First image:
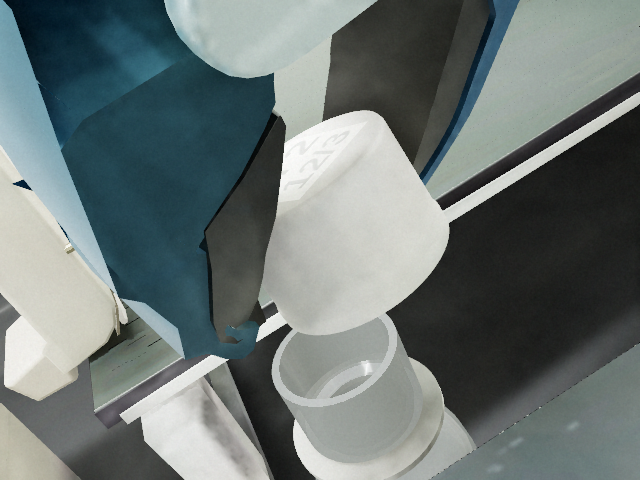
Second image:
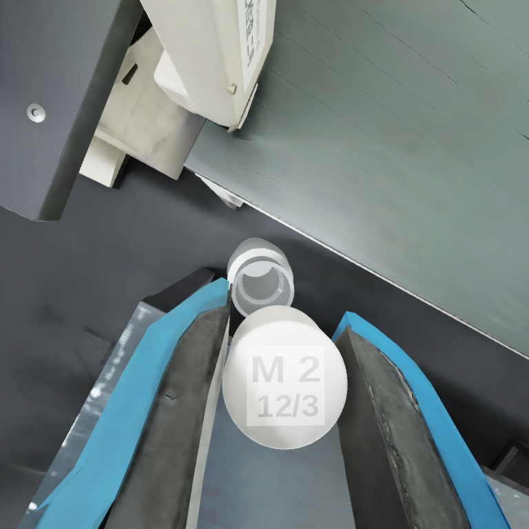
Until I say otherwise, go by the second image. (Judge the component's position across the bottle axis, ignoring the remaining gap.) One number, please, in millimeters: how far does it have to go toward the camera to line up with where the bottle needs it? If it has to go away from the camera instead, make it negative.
+19 mm

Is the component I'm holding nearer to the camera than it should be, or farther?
It's farther than it should be.

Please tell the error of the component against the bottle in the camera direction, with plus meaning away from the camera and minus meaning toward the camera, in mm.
+19 mm

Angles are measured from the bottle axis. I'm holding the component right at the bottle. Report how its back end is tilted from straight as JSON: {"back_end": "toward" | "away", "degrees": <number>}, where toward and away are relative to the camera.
{"back_end": "toward", "degrees": 11.6}
